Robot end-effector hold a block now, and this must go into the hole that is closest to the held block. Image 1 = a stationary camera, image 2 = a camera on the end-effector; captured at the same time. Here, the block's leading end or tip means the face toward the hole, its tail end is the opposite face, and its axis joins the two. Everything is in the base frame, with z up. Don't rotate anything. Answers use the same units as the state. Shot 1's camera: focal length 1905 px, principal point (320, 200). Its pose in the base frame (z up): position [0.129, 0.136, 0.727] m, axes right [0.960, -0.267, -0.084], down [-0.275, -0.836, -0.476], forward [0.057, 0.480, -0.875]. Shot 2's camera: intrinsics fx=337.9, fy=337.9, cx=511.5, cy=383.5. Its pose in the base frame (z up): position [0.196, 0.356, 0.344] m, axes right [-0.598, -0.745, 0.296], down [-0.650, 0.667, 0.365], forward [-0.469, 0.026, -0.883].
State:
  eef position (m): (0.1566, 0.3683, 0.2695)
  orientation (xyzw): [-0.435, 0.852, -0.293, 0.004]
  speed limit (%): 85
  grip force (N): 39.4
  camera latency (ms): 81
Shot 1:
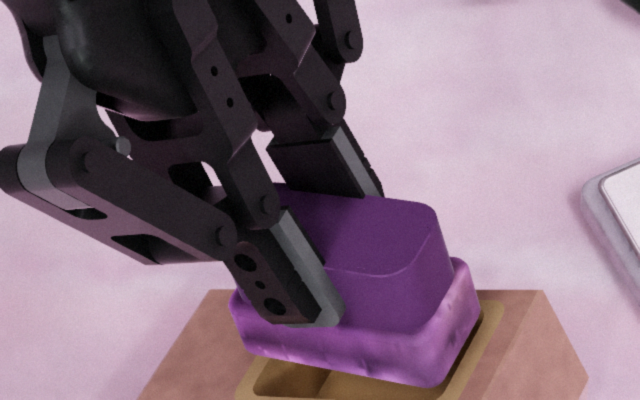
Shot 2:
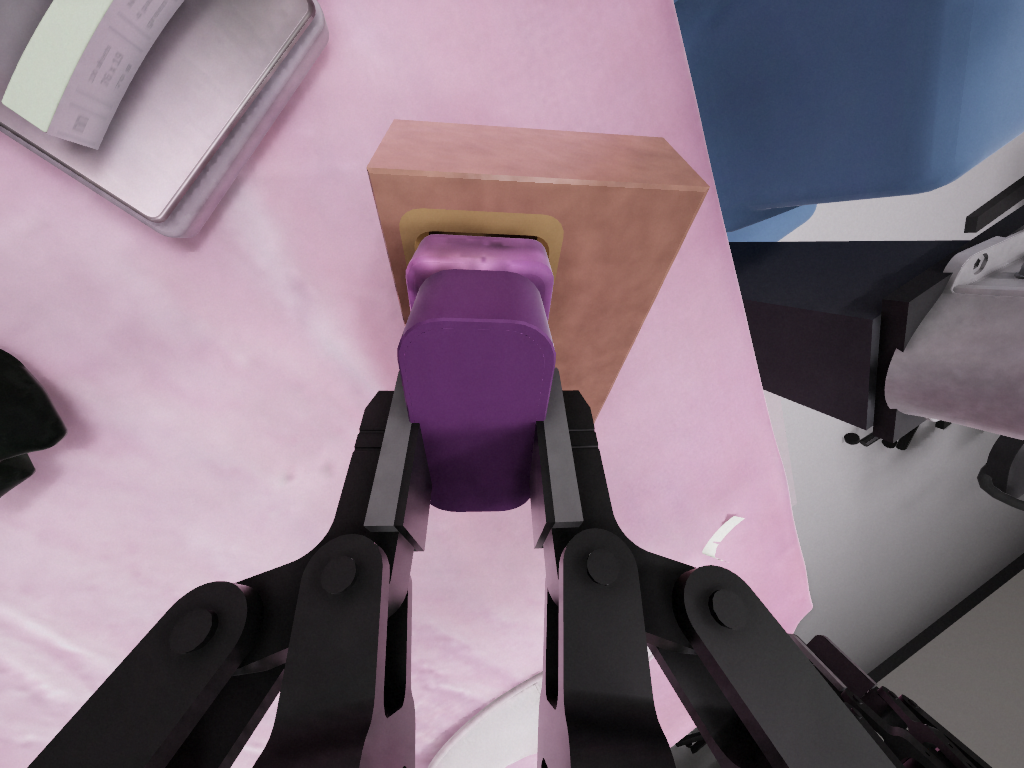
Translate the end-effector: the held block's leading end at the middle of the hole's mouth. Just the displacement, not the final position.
(-0.0002, -0.0025, -0.0091)
